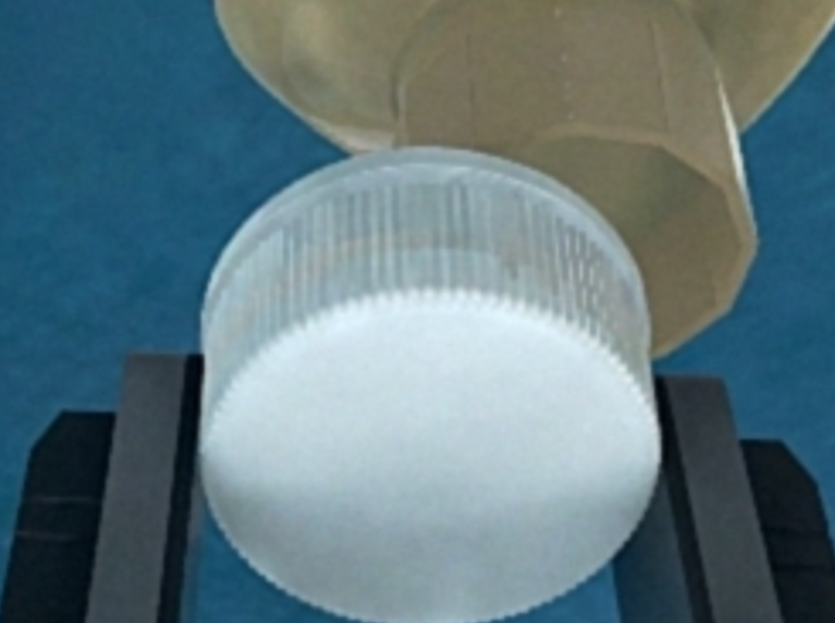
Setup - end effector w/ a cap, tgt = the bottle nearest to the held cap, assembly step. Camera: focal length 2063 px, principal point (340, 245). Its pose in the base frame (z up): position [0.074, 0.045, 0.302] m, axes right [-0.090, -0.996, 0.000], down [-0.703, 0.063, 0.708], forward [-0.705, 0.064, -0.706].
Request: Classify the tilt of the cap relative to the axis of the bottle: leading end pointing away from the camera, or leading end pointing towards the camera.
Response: Away

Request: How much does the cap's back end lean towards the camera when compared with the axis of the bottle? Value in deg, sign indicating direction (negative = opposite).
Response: 9

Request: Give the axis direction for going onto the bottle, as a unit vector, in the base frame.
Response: [0.00, 0.00, -1.00]

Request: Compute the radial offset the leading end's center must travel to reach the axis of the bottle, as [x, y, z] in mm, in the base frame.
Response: [-2.1, -13.7, 0.0]

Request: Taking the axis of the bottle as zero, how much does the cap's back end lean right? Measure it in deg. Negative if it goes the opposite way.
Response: 1

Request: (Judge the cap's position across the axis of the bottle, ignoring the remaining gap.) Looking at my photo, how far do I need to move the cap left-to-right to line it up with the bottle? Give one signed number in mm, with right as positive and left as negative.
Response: +13.6 mm

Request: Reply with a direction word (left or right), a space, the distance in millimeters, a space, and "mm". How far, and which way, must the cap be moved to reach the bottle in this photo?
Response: right 13.6 mm

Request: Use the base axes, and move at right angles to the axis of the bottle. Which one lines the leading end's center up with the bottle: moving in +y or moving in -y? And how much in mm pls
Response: -y, 13.7 mm

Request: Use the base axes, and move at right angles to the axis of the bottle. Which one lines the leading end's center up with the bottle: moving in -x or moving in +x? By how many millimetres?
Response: -x, 2.1 mm

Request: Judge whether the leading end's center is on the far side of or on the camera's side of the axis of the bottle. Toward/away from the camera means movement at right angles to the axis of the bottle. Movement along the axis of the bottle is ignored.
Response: Camera's side

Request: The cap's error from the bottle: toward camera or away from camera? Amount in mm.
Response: Toward camera, 2.4 mm.

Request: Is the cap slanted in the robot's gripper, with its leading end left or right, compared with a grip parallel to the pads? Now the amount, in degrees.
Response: 0°

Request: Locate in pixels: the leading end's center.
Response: (423, 329)

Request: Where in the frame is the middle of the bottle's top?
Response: (574, 257)

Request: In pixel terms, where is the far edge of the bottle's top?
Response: (579, 376)

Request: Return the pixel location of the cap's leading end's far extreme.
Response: (440, 491)

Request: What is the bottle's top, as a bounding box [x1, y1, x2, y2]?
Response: [395, 123, 756, 376]

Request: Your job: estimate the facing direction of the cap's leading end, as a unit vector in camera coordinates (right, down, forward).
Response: [0.01, -0.59, 0.80]

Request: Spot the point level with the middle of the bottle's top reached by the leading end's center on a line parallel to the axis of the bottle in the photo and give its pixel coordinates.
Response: (420, 250)
